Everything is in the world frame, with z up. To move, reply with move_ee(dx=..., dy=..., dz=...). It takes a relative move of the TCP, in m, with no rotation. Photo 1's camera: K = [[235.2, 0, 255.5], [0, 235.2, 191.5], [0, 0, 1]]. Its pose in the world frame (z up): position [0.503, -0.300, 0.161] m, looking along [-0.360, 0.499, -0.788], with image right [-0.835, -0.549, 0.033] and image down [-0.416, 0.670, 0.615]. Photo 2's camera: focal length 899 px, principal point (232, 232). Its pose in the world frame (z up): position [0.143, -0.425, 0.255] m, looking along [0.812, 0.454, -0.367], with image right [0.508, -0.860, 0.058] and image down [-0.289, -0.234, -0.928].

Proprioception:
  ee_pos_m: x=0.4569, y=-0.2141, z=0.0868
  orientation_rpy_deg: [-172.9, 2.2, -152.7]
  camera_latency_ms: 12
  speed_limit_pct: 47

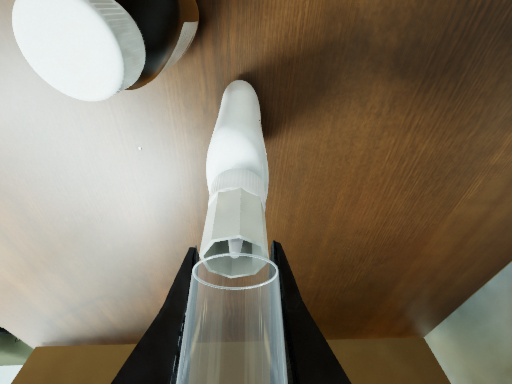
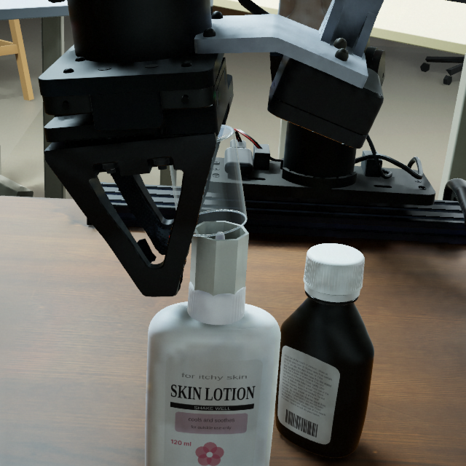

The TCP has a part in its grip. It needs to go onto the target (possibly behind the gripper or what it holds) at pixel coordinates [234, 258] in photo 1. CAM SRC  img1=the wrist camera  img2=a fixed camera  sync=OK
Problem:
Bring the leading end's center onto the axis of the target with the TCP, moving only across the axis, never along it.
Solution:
move_ee(dx=0.0023, dy=-0.0029, dz=0.0000)

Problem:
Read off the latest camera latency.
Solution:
12 ms

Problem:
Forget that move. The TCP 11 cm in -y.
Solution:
move_ee(dx=0.0000, dy=-0.1100, dz=0.0000)
